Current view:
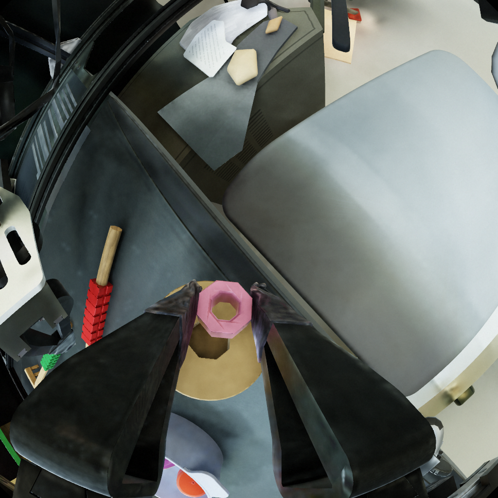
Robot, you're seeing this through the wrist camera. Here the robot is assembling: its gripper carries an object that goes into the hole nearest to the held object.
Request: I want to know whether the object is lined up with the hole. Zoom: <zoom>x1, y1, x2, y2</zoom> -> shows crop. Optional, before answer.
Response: <zoom>150, 270, 270, 390</zoom>
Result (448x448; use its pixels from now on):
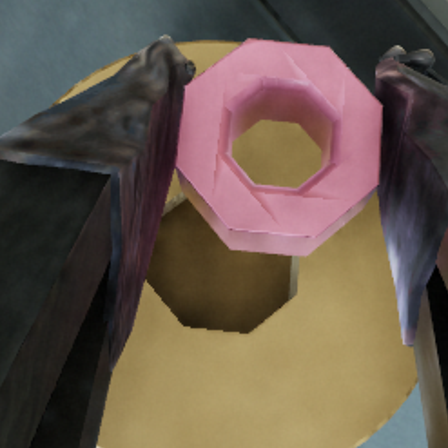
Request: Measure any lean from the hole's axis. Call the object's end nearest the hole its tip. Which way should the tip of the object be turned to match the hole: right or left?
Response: Left
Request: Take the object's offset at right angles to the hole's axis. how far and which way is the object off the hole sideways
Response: 3.7 mm right
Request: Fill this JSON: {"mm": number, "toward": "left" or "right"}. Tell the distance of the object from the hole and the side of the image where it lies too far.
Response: {"mm": 3.7, "toward": "right"}
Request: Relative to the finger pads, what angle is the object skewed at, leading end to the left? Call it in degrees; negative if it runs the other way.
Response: -1
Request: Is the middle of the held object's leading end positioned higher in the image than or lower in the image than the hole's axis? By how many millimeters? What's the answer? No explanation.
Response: 6.7 mm higher
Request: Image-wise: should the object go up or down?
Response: Down
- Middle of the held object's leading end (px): (275, 166)
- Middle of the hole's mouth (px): (223, 255)
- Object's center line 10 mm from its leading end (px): (279, 142)
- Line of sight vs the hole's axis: 10°
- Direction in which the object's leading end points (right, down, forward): [-0.14, 0.49, 0.86]
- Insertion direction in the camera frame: [-0.23, 0.50, 0.84]
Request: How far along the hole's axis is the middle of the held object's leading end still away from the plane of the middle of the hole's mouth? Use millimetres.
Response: Unclear from nearly end-on: about 18 to 32 mm. A look from the side would settle it.
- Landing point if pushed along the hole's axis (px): (252, 209)
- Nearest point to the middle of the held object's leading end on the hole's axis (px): (240, 222)
